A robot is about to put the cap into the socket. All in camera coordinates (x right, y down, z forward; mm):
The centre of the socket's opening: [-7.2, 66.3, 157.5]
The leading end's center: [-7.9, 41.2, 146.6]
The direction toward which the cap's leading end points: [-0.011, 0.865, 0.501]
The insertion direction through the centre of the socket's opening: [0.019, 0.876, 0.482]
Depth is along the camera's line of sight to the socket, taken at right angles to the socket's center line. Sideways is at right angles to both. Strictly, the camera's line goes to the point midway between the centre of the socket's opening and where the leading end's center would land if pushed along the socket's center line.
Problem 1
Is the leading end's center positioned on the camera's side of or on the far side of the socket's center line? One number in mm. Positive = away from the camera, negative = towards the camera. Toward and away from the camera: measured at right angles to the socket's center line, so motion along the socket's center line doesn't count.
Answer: 2.6

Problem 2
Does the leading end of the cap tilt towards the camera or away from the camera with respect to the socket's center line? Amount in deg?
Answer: 1 degree away

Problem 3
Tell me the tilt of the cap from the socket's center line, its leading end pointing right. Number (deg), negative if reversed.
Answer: -2
